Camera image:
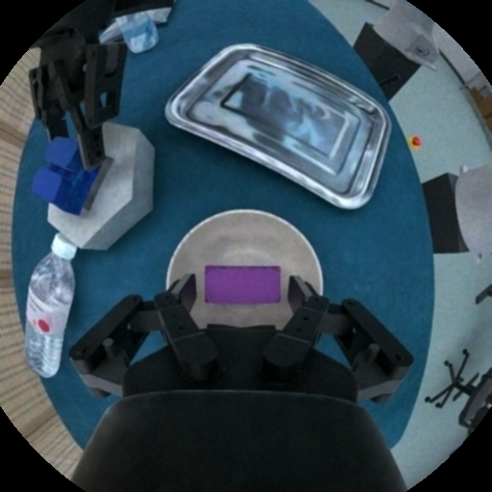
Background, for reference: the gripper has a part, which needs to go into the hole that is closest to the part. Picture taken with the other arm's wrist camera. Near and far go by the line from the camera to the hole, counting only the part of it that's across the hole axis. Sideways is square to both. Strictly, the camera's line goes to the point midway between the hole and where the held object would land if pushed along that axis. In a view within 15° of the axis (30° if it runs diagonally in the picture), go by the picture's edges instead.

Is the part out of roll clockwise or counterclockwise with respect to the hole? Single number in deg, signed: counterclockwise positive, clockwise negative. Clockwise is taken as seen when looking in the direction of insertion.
2
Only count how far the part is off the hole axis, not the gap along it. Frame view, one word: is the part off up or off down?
down
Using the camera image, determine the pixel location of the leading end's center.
(76, 179)
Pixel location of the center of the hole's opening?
(84, 176)
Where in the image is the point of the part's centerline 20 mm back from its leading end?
(63, 172)
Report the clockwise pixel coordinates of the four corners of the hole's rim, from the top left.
(84, 144), (117, 154), (87, 215), (58, 195)
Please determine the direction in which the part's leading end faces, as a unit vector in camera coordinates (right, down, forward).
[-0.01, 0.07, 1.00]
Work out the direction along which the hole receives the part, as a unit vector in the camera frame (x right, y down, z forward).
[-0.01, 0.05, 1.00]
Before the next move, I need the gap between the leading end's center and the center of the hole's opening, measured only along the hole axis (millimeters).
8.6
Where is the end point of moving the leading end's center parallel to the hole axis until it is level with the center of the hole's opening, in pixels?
(81, 181)
